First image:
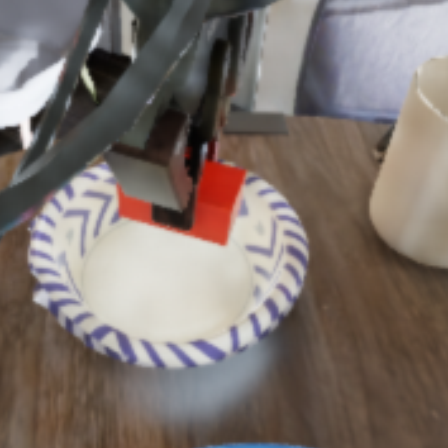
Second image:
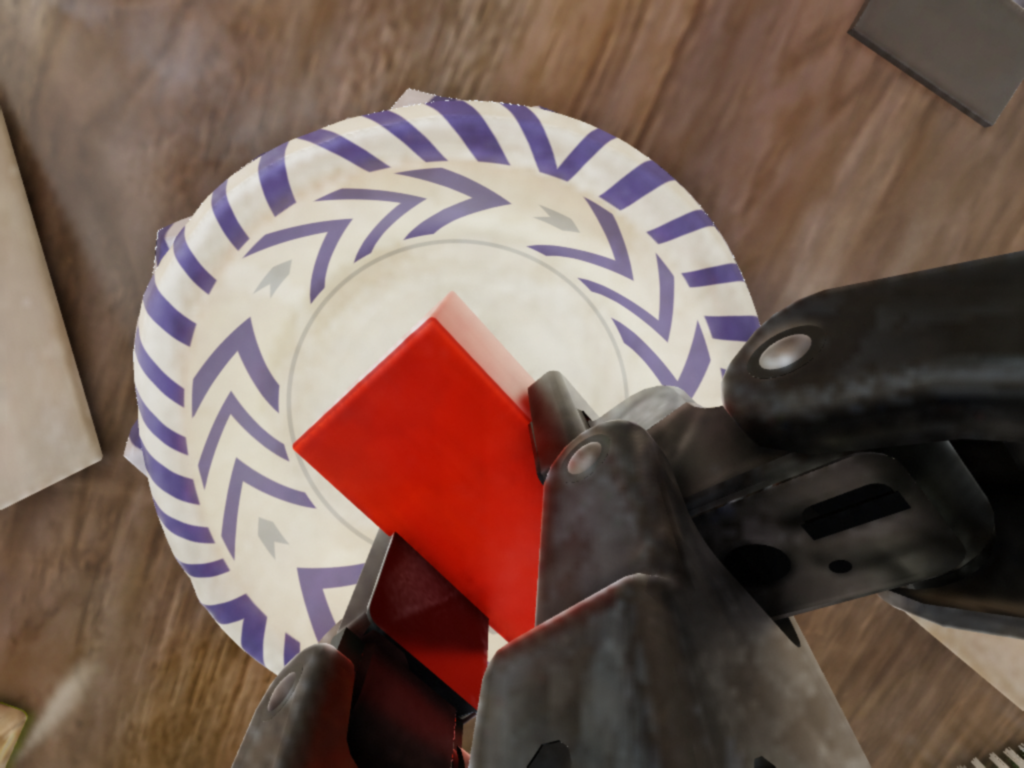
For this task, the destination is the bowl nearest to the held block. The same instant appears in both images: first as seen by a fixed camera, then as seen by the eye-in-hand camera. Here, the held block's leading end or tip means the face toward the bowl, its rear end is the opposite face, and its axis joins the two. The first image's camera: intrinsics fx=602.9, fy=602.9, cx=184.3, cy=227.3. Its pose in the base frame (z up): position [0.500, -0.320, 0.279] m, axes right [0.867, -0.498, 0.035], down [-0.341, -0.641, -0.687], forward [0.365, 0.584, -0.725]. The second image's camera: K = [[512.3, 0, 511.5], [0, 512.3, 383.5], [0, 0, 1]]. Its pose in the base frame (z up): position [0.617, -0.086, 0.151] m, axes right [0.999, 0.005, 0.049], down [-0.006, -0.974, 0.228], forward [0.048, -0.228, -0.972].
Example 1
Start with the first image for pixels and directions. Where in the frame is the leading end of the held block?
(180, 212)

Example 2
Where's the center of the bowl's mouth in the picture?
(171, 237)

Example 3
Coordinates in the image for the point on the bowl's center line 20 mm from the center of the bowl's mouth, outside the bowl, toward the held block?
(172, 211)

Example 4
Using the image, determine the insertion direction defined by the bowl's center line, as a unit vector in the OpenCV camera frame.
[-0.04, 0.69, 0.73]

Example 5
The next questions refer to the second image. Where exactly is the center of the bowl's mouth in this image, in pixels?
(463, 454)

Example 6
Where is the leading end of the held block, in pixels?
(500, 443)

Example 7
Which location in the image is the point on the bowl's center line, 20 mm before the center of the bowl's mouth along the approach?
(458, 491)

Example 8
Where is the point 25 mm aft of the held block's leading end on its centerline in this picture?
(501, 505)

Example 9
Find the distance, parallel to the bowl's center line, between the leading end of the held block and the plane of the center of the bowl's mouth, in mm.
10 mm

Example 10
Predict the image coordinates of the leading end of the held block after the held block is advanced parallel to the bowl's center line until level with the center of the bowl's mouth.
(499, 428)

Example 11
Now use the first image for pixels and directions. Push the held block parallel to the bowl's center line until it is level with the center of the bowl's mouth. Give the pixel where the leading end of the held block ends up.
(179, 225)

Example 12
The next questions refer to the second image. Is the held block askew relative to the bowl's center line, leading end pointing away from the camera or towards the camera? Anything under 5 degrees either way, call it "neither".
neither

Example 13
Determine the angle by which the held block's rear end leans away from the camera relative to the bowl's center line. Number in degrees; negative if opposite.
4

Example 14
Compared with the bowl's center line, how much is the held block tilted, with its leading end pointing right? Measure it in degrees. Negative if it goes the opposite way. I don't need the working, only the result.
1

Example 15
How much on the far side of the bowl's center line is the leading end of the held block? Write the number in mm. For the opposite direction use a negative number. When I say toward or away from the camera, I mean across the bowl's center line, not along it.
-6
